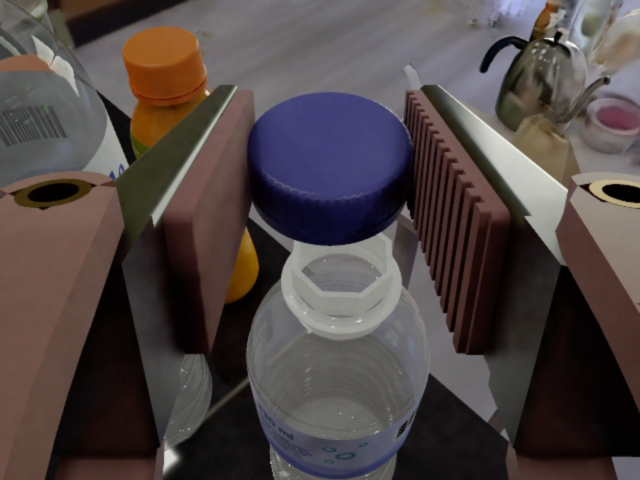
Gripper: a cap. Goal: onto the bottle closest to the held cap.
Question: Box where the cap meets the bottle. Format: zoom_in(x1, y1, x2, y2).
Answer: zoom_in(220, 110, 520, 410)
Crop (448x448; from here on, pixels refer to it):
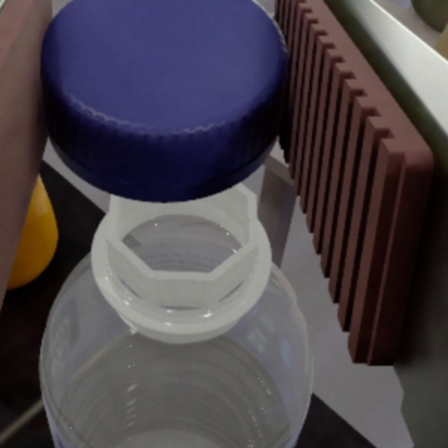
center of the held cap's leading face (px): (162, 111)
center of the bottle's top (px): (182, 216)
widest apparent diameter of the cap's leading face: 234 px
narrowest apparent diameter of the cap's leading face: 166 px
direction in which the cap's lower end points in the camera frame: [0.00, 0.63, 0.78]
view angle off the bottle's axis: 37°
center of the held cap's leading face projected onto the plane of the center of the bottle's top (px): (161, 229)
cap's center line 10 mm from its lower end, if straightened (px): (163, 54)

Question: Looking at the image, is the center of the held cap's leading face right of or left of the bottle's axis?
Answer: left

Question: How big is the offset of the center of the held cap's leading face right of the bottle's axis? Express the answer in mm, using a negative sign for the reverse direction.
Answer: -3.5

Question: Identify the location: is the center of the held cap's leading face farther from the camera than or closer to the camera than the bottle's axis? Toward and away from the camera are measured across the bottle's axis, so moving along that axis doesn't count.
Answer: closer
